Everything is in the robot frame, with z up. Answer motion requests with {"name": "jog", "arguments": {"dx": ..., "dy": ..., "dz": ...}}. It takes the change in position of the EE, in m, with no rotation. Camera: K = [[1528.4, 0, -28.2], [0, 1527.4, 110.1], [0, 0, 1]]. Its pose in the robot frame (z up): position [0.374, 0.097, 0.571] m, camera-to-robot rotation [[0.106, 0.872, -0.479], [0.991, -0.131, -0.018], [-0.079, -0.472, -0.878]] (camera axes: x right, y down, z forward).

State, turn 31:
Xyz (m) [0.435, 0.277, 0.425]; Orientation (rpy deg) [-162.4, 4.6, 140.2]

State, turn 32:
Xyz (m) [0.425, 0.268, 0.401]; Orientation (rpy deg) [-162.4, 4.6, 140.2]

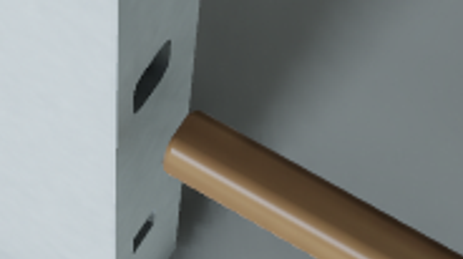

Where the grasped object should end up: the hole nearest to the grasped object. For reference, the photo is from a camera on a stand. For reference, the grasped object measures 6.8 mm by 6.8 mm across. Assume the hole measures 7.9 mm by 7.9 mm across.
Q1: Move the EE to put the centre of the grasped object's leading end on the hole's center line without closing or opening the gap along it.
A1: {"name": "jog", "arguments": {"dx": -0.004, "dy": 0.003, "dz": 0.001}}
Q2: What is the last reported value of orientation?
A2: [-162.4, 4.6, 140.2]
